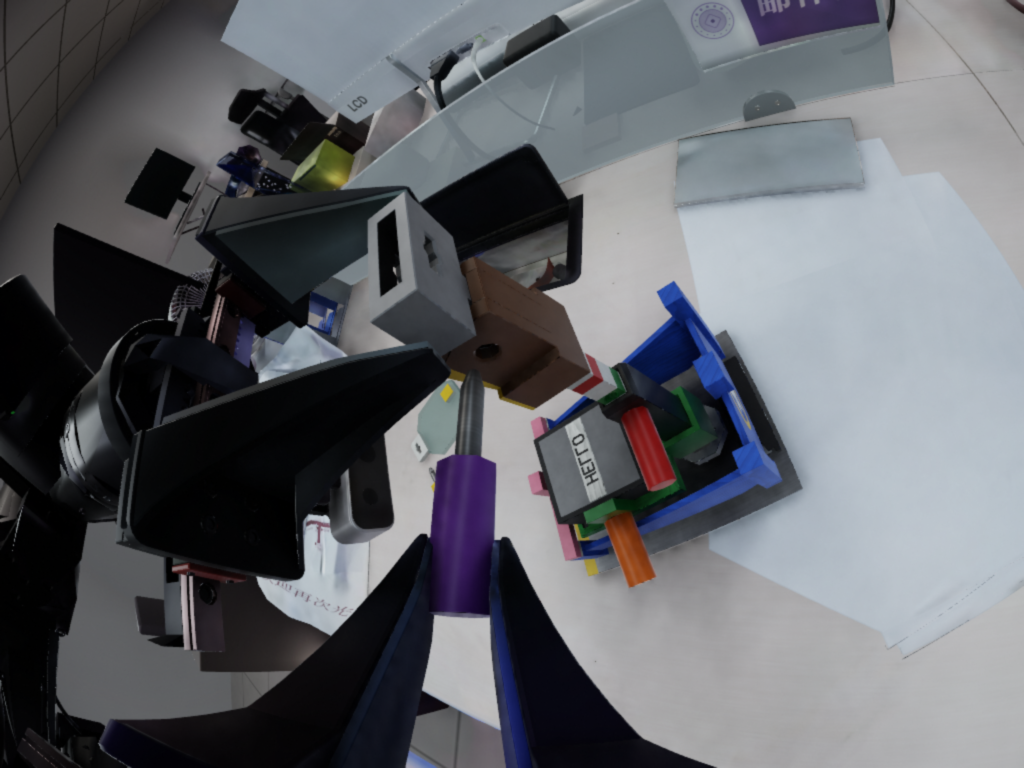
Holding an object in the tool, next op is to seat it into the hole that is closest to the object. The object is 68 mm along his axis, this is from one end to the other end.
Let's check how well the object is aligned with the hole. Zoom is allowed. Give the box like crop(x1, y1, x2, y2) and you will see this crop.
crop(370, 290, 530, 450)
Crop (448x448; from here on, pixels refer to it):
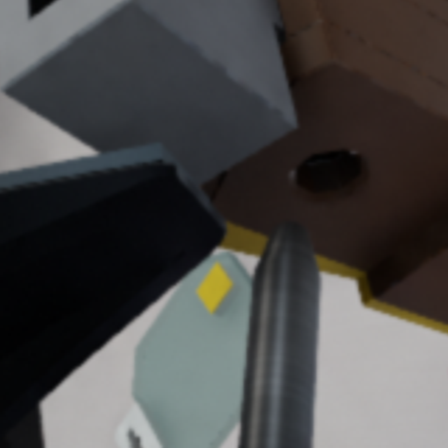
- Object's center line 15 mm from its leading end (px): x=281, y=354
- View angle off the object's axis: 54°
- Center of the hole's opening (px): x=329, y=176
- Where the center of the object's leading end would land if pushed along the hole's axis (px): x=277, y=173
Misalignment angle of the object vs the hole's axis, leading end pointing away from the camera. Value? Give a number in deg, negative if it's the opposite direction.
+3
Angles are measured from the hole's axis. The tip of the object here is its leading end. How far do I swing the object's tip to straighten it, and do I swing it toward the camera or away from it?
3°, toward the camera
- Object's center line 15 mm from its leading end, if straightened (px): x=320, y=353
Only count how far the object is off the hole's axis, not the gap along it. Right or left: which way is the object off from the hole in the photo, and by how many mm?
Left, 5.4 mm
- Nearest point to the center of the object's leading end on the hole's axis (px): x=344, y=232
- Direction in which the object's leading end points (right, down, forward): [0.01, -0.82, 0.57]
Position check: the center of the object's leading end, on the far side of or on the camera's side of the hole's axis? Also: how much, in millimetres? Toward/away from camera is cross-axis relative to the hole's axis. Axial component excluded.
Camera's side, 2.8 mm
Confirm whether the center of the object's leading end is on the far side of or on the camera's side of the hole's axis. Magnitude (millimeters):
Camera's side, 2.8 mm
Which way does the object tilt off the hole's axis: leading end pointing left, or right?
Right
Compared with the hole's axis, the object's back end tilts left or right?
Left
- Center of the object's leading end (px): x=290, y=230
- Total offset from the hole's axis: 6.1 mm
